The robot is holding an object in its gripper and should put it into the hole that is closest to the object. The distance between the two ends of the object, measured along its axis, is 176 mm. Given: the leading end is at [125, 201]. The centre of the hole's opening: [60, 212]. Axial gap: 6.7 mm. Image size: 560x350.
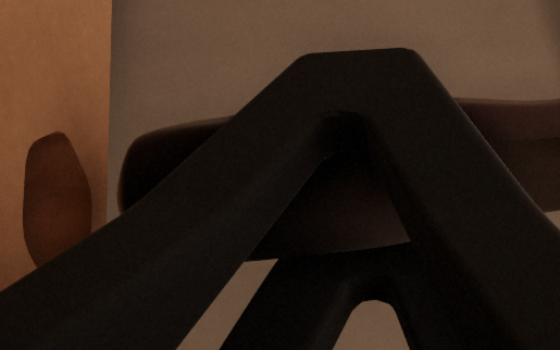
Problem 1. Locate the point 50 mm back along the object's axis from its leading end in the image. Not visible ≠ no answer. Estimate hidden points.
[532, 155]
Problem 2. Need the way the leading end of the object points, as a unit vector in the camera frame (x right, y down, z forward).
[-0.97, 0.12, 0.20]
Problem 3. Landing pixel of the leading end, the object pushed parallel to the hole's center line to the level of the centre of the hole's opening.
[76, 206]
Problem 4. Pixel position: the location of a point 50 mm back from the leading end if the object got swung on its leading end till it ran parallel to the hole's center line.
[534, 164]
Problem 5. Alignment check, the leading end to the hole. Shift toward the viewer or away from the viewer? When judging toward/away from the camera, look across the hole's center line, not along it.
toward
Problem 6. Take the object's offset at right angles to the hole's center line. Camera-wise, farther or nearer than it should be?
Farther
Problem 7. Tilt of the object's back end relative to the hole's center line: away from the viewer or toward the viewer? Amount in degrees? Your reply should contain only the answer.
away, 1°
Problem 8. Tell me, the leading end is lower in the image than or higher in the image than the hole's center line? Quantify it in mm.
higher, 0.6 mm
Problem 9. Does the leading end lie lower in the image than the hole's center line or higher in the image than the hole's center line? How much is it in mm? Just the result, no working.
higher, 0.6 mm
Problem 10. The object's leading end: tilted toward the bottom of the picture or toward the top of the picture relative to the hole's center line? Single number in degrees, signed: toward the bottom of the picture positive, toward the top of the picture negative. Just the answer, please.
1
